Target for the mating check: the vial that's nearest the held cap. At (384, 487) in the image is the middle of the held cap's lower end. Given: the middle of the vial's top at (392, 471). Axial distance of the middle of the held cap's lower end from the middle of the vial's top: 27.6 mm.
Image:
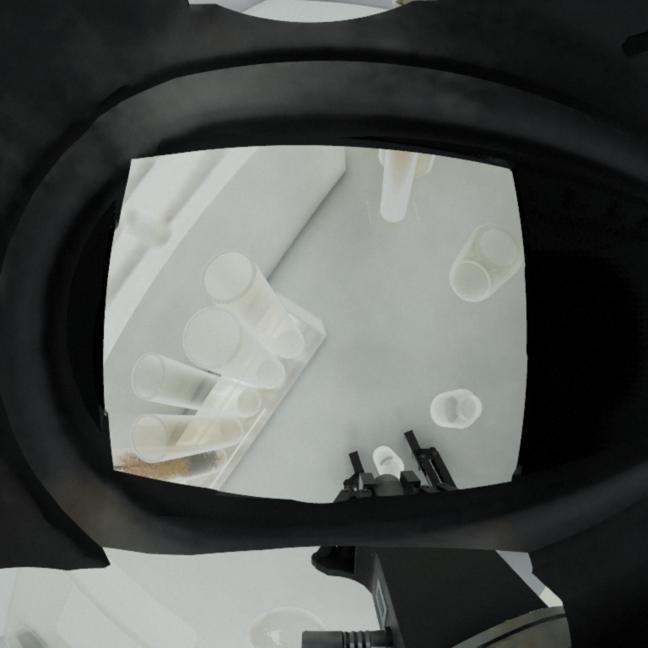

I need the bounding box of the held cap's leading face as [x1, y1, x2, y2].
[369, 473, 400, 500]
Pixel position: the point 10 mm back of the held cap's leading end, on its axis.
(387, 493)
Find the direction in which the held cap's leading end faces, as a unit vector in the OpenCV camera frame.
[-0.01, 0.05, 1.00]
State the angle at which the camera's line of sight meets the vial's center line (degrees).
13 deg
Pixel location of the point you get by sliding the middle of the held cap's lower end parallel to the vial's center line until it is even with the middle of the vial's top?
(381, 478)
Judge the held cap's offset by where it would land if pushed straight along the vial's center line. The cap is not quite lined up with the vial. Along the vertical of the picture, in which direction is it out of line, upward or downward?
Downward
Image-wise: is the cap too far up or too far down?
Too far down
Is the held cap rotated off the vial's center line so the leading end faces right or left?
Left
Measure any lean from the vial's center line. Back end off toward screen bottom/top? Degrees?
Toward screen bottom, 13°
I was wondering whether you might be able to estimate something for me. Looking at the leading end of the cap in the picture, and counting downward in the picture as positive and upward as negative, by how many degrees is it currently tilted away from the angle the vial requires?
-13°
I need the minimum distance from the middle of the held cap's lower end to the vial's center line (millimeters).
10.1 mm
